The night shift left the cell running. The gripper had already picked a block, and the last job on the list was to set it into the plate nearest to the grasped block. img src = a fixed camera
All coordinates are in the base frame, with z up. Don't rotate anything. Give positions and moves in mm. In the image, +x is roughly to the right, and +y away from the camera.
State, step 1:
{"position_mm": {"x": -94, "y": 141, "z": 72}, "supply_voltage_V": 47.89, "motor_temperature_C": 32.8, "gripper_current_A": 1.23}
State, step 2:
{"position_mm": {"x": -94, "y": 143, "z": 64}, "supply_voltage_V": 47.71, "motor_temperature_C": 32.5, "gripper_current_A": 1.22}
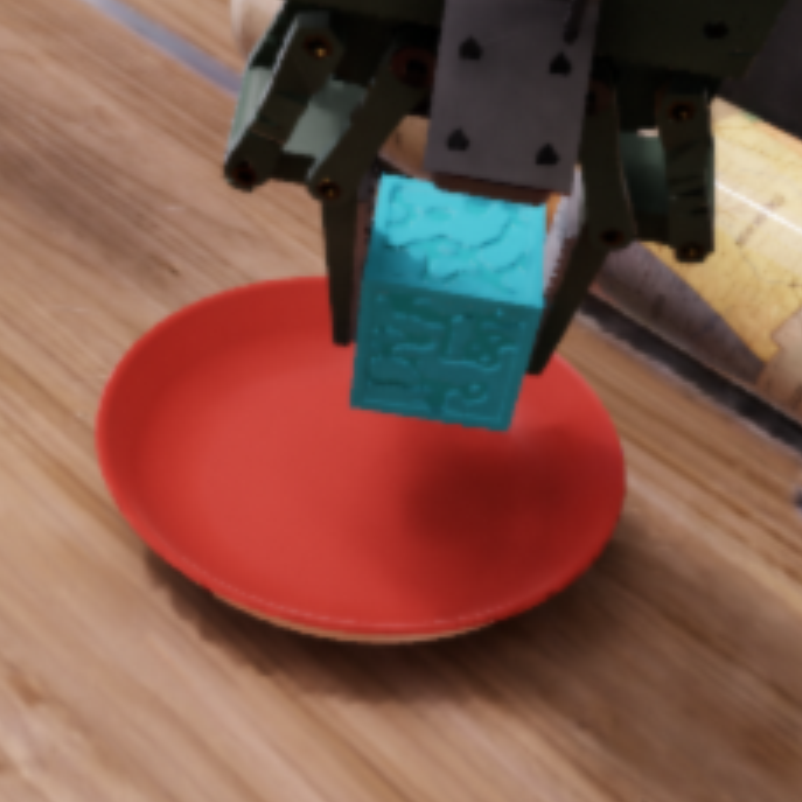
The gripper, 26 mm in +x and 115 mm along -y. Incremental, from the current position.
{"x": 26, "y": -115, "z": 0}

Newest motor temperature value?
32.5 C

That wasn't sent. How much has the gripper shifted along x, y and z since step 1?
{"x": 0, "y": 2, "z": -8}
